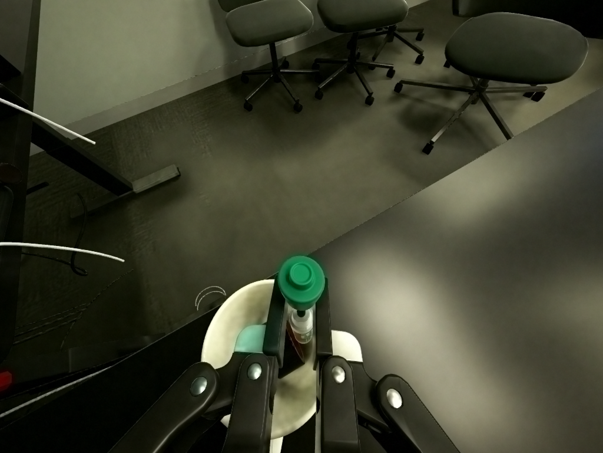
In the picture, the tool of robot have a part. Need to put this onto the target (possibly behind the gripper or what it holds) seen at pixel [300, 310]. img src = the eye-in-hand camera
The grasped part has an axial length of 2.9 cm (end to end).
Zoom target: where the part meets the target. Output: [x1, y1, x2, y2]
[240, 250, 340, 350]
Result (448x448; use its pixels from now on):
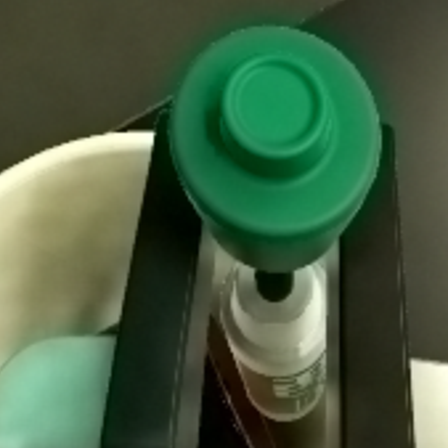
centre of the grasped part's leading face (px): (272, 191)
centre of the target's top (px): (273, 272)
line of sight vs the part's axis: 15°
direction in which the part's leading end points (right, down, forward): [-0.01, 0.55, 0.83]
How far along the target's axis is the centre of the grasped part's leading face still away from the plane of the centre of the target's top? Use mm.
Hard to tell from nearly end-on: roughly 19 to 33 mm. A look from the side would settle it.
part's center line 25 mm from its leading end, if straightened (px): (249, 147)
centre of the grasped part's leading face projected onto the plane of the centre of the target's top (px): (288, 221)
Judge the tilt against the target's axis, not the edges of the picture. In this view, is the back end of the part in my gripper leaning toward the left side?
No
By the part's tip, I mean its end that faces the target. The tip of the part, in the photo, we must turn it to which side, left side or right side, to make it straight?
right
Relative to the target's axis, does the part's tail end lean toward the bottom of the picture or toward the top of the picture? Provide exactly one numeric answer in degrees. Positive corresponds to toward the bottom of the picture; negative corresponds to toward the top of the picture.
-7
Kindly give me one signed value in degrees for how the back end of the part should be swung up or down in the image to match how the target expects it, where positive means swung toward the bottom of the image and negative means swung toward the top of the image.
+7°
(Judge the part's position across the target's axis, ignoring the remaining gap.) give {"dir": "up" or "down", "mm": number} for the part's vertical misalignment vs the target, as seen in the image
{"dir": "up", "mm": 6.3}
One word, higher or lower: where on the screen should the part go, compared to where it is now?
lower
